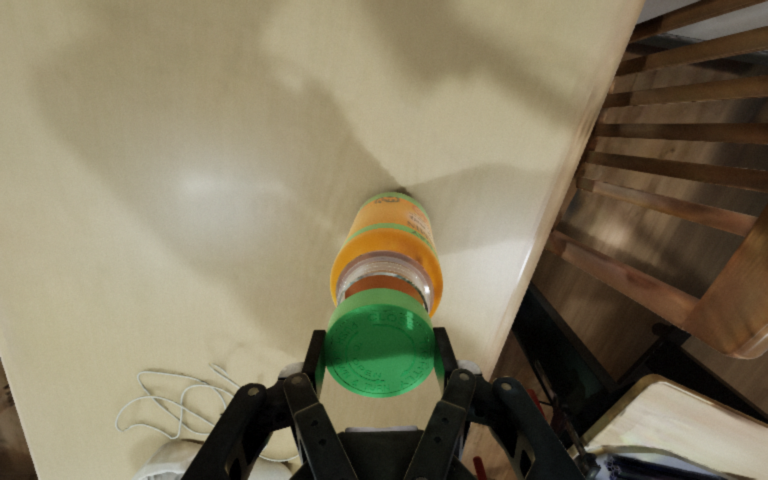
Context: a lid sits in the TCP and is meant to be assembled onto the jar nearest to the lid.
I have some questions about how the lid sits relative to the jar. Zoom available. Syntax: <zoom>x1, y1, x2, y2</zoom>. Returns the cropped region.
<zoom>300, 240, 500, 440</zoom>
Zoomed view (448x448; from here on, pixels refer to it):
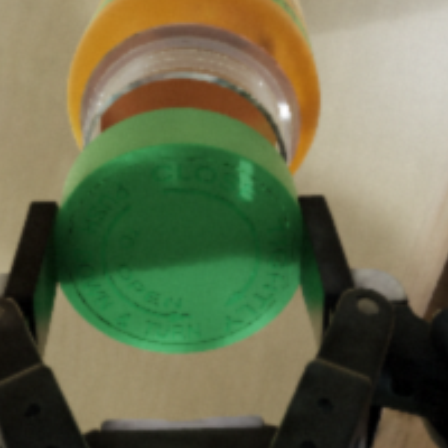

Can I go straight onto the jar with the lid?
No. Swing the lid's tail end 4° to the left, pivoting on its leading end. Move the lid 0.0119 m toward the viewer. Then guide it straight on.

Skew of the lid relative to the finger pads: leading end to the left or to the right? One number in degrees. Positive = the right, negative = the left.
0

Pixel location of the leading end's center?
(179, 212)

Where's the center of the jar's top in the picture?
(183, 164)

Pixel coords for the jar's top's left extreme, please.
(81, 152)

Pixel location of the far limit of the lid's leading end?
(169, 306)

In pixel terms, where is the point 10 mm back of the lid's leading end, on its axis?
(180, 235)

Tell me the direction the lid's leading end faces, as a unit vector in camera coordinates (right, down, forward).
[-0.02, -0.34, 0.94]

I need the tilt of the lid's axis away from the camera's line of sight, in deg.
37

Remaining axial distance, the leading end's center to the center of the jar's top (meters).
0.0072 m

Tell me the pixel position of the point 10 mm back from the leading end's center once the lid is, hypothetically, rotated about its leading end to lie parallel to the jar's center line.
(177, 235)

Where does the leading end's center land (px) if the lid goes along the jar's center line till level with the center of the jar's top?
(181, 197)

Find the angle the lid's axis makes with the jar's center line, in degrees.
4
